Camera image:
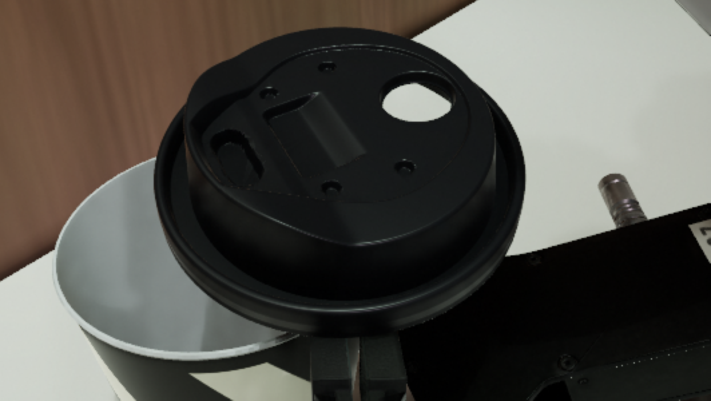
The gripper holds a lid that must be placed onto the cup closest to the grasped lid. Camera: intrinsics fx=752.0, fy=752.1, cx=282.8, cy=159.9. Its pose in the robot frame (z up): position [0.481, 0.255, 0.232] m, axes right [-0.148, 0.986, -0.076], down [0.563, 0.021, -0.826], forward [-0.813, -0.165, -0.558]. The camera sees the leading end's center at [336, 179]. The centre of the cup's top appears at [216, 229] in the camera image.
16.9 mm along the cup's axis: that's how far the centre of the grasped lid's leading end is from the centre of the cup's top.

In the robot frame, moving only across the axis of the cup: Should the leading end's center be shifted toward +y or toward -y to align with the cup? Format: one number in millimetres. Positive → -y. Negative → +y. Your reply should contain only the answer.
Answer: 33.0
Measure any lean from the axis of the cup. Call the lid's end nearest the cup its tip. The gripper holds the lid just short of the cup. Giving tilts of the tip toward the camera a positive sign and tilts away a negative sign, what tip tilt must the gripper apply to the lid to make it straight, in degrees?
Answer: +12.9°
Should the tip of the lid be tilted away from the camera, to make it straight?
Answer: No
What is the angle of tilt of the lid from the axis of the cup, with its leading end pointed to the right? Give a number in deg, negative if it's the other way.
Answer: 0.7
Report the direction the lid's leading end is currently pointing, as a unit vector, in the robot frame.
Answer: [-0.22, -0.04, -0.97]
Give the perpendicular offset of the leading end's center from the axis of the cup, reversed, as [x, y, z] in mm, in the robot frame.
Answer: [1.1, -33.0, 0.0]
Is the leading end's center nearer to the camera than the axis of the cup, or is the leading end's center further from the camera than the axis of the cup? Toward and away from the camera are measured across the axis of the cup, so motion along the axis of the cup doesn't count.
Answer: nearer
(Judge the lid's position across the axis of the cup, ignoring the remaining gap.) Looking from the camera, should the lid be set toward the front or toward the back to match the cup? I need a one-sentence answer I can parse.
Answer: It should be set toward the back.
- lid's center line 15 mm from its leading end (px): [335, 137]
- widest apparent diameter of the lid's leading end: 361 px
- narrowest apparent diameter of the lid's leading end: 273 px
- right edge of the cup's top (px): [379, 212]
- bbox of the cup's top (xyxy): [51, 141, 381, 356]
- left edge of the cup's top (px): [52, 247]
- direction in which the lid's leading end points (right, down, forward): [0.07, 0.68, 0.73]
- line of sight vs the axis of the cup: 51.5°
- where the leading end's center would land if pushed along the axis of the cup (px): [338, 231]
